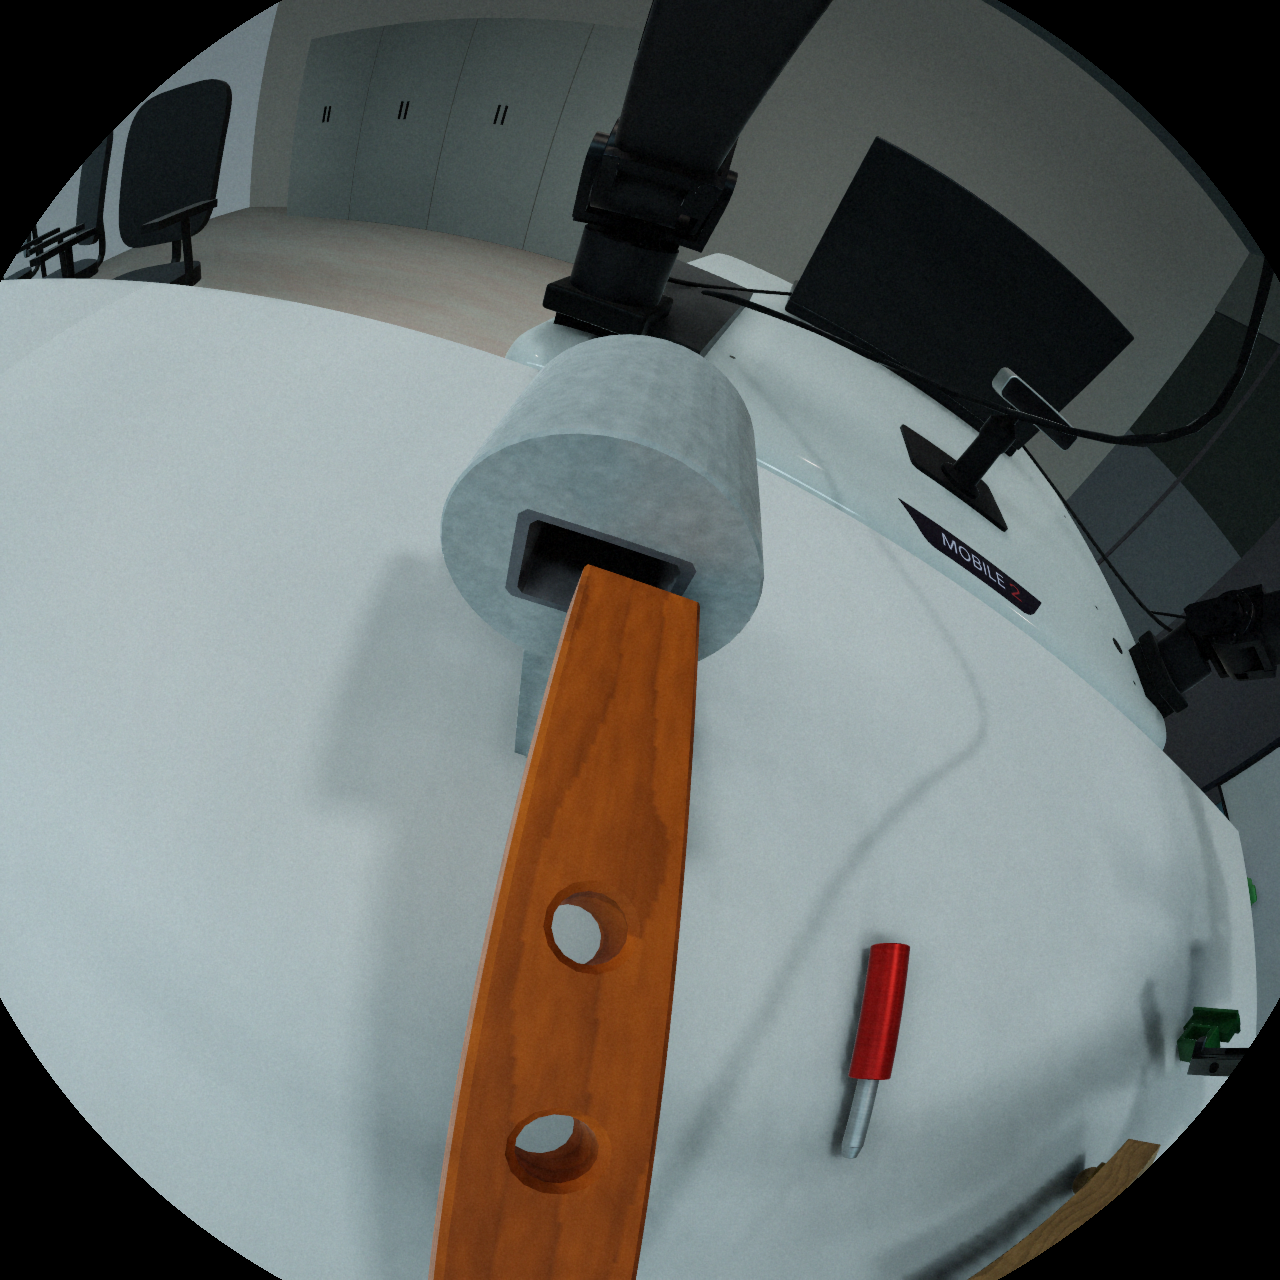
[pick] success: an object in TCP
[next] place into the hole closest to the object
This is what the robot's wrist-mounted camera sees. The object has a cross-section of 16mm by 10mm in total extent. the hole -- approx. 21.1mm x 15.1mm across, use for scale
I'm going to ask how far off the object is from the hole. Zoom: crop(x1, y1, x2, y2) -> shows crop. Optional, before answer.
crop(310, 450, 1050, 1190)
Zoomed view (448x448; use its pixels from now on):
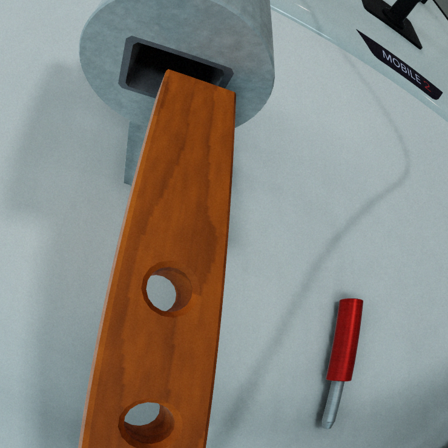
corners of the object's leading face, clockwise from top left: [167, 66], [237, 90], [219, 118], [155, 97]
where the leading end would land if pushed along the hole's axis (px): [197, 82]
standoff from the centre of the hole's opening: 0.4 cm
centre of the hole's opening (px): [172, 78]

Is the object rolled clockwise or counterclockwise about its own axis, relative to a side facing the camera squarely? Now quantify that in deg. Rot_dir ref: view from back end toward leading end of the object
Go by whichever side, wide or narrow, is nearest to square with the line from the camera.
13 degrees clockwise
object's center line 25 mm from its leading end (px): [178, 195]

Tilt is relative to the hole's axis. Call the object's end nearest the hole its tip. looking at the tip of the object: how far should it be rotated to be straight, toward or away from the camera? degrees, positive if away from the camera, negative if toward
-3°

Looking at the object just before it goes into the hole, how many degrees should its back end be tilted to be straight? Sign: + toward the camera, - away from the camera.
-3°
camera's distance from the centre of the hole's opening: 7.1 cm
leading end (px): [195, 93]

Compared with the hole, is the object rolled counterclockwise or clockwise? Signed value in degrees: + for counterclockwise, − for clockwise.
-2

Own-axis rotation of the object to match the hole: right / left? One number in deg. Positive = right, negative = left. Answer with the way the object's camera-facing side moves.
-2
